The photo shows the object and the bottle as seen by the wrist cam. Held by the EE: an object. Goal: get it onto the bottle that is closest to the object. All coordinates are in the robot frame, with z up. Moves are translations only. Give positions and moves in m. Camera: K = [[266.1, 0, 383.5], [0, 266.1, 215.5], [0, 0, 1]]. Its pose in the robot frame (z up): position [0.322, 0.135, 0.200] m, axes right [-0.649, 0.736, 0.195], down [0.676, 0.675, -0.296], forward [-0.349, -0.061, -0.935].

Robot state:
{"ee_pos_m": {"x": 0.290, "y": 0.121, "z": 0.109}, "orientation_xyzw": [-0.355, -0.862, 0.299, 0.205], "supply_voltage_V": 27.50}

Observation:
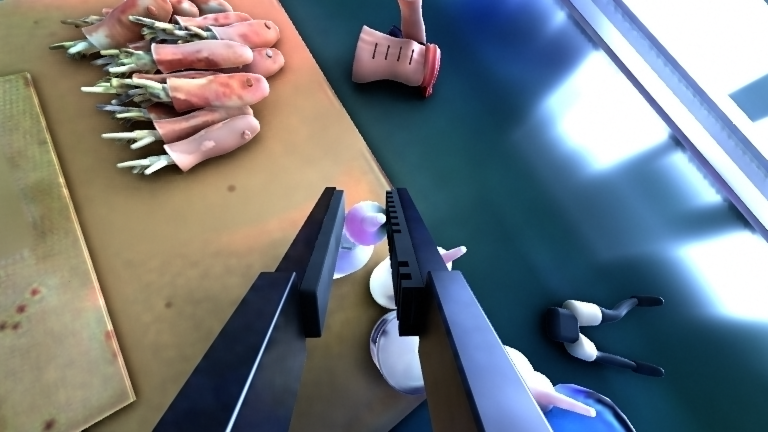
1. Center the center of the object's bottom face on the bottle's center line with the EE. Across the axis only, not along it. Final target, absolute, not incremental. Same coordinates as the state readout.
{"x": 0.292, "y": 0.117, "z": 0.109}
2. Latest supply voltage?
27.50 V
